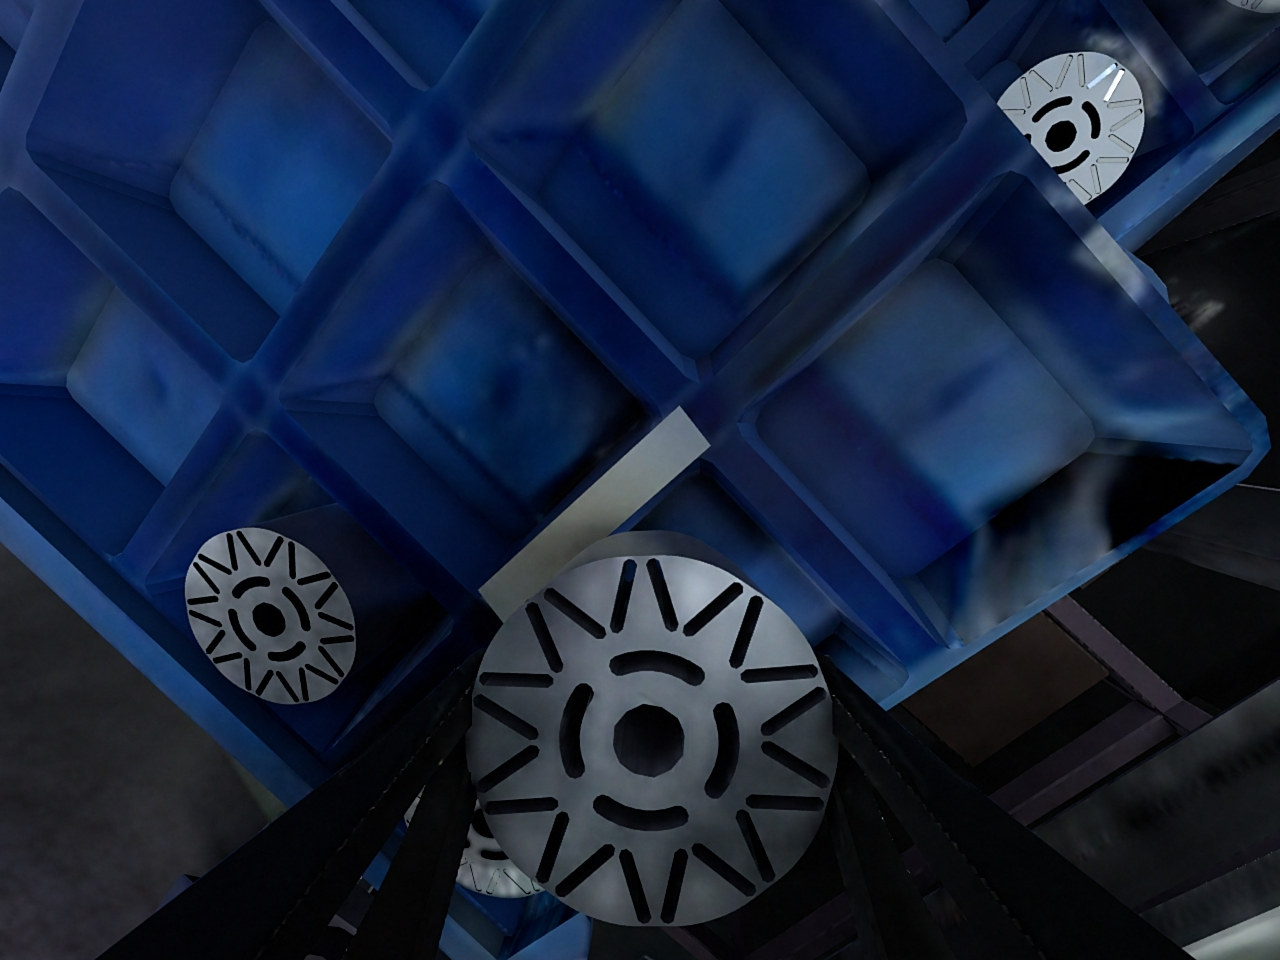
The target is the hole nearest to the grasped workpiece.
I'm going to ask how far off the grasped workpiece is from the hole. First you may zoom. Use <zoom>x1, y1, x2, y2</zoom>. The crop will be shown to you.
<zoom>200, 110, 980, 890</zoom>
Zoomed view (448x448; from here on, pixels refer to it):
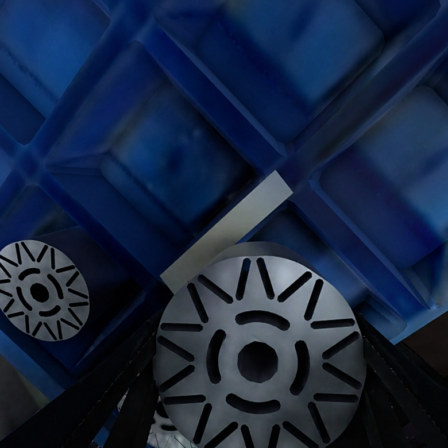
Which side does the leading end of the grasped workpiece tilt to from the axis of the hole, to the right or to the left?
Left
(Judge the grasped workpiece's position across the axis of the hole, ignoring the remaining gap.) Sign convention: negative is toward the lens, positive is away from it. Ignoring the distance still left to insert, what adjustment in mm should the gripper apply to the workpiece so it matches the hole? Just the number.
14
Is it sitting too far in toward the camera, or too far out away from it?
Too far in toward the camera
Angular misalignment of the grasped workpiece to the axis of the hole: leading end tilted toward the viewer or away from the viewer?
Away
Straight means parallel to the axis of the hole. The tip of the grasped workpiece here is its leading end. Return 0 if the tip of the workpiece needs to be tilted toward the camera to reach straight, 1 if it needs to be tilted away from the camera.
0
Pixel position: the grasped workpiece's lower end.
[258, 311]
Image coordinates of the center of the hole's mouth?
[287, 311]
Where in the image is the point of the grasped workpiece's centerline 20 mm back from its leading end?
[258, 331]
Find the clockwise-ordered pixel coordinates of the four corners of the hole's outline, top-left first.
[175, 298], [286, 194], [412, 325], [287, 408]
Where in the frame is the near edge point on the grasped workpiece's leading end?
[260, 240]
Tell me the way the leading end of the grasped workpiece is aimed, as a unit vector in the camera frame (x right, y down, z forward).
[0.03, 0.00, 1.00]
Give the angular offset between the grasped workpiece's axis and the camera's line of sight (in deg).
24
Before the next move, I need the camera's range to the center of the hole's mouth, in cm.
15.6 cm
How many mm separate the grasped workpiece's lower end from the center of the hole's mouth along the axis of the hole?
23 mm
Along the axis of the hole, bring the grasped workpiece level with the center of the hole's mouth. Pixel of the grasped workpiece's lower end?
[262, 289]
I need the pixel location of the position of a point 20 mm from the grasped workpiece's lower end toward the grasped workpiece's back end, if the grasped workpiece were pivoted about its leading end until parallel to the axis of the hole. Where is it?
[254, 339]
